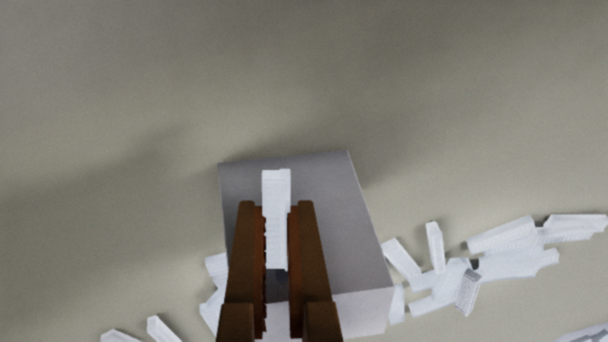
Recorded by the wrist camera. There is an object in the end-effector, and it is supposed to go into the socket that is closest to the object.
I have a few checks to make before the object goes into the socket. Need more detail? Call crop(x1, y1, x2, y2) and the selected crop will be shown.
crop(220, 180, 350, 310)
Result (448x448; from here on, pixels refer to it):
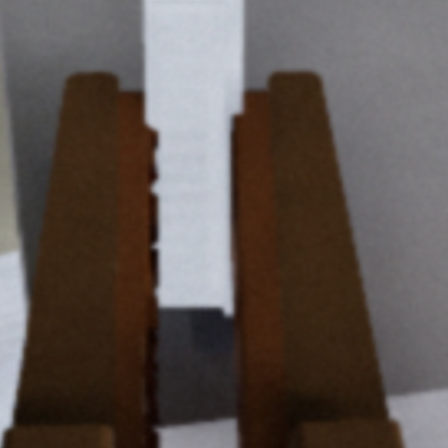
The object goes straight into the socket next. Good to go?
No. Swing the object's back end 17° closer to the camera, pivoting on its leading end. Turn it 9° counterclockwise, as seen from its back end. Shift the object 4.5 mm right. Then guide it straight in.
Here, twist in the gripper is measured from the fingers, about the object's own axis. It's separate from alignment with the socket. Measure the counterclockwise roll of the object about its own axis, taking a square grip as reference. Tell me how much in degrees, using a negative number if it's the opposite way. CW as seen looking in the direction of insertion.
-1
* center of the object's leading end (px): (194, 298)
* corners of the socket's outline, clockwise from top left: (184, 289), (296, 275), (311, 341), (196, 356)
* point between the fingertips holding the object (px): (193, 135)
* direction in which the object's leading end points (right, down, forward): [-0.02, 0.88, 0.47]
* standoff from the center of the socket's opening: 2.0 mm
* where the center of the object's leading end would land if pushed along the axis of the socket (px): (194, 312)
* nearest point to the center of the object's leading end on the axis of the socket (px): (247, 301)
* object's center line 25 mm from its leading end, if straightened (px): (193, 103)
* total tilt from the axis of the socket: 17°
